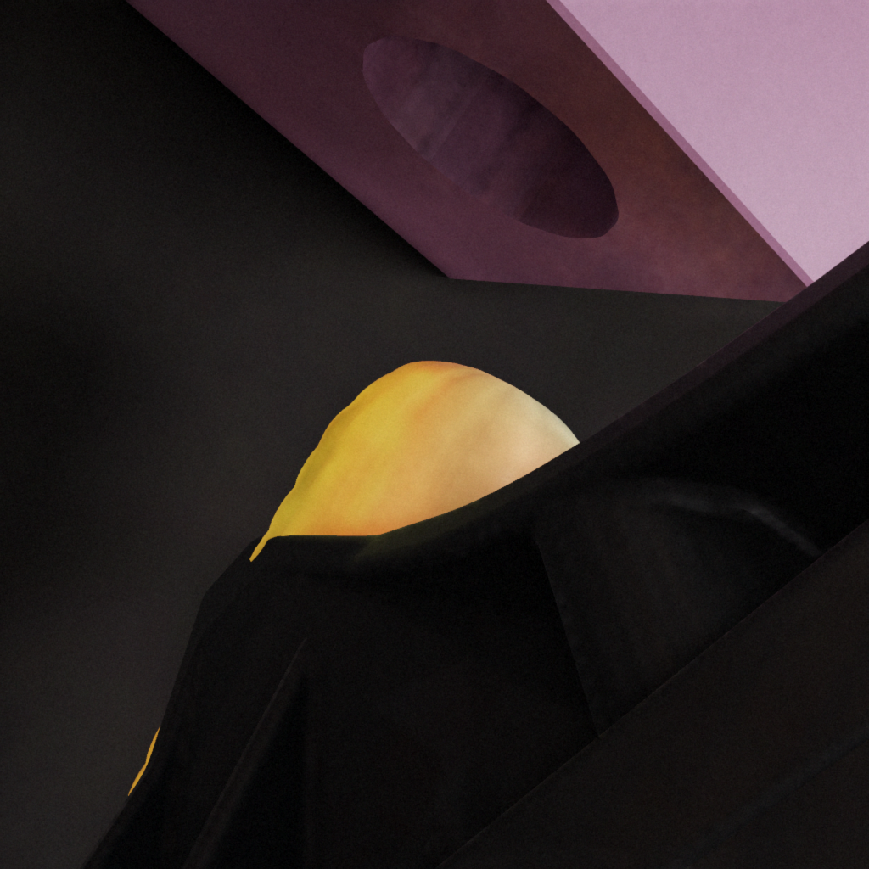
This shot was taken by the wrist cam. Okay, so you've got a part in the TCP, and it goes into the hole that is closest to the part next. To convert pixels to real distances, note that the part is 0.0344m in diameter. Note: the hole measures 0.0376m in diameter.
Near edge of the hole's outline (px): [513, 82]
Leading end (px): [516, 388]
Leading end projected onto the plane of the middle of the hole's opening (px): [626, 219]

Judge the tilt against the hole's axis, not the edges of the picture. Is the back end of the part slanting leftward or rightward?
It slants rightward.

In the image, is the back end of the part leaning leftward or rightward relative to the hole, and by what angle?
Rightward, 3.0°
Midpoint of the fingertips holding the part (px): [334, 613]

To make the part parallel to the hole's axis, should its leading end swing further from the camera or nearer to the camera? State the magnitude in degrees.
Further, 3.0°

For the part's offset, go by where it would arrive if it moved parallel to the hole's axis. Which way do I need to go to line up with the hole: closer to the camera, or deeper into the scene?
Deeper into the scene.
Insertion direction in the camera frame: [0.54, -0.83, 0.12]
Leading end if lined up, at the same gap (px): [378, 306]
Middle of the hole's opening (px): [487, 145]
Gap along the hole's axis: 25 mm
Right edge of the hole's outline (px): [612, 230]
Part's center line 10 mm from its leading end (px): [473, 461]
